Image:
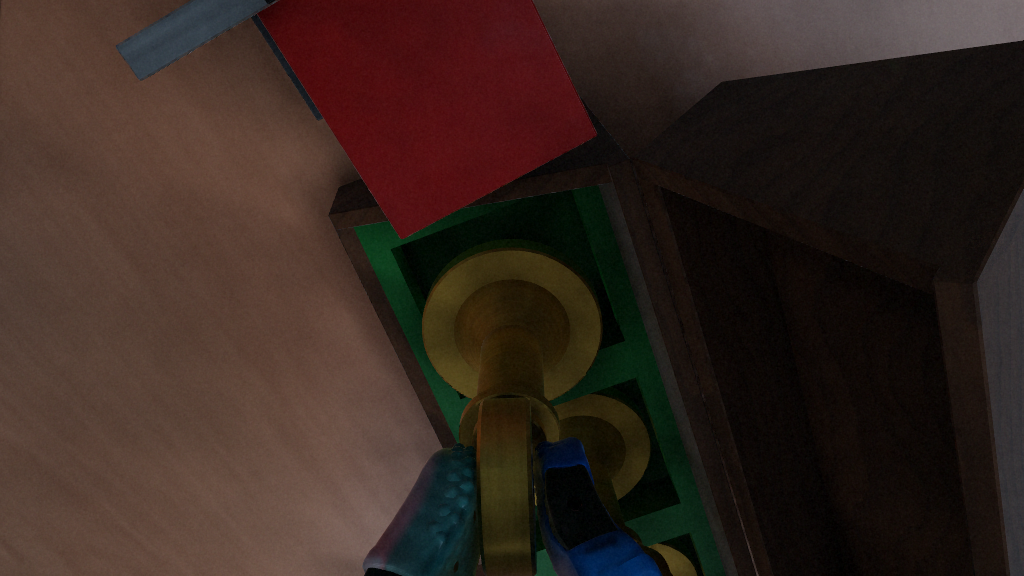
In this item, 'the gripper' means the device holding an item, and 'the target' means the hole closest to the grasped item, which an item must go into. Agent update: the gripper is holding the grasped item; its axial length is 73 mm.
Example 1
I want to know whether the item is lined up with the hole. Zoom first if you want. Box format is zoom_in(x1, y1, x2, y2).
zoom_in(160, 36, 700, 576)
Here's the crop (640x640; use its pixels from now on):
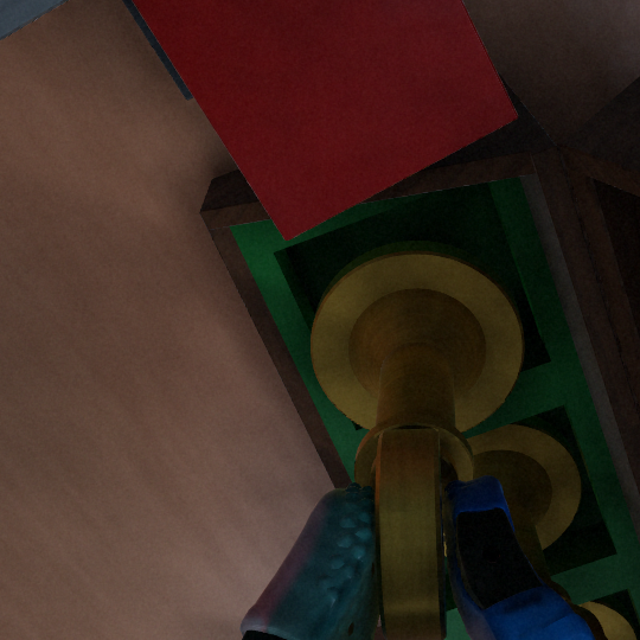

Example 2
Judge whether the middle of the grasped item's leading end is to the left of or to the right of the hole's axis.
left

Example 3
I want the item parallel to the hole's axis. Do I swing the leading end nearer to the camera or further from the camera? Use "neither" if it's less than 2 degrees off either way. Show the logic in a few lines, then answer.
If it were straight, the item would be seen about 27° from end-on
It's seen about 27° from end-on
Its back end leans 27 - 27 = 0°
=> neither

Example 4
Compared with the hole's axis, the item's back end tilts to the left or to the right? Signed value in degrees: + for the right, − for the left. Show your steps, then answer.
Leading end at [417, 336]
50 mm back along its center line: [413, 493]
If it were straight, that would be at [446, 493]
The difference has a component of 31.6 px to the left
At about 6.93 px/mm, that's 31.6 / 6.93 = 4.6 mm
Its back end leans asin(4.6 / 50) = 5° that way, so its leading end points to the right
=> -5

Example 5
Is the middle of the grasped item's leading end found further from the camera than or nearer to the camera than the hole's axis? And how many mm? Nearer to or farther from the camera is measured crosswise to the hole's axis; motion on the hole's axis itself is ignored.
2.5 mm further
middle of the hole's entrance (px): [417, 309]
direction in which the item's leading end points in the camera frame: [0.01, -0.41, 0.91]
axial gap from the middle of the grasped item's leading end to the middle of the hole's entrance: 6.9 mm
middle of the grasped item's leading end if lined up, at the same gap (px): [420, 324]
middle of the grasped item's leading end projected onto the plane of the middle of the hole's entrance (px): [414, 321]
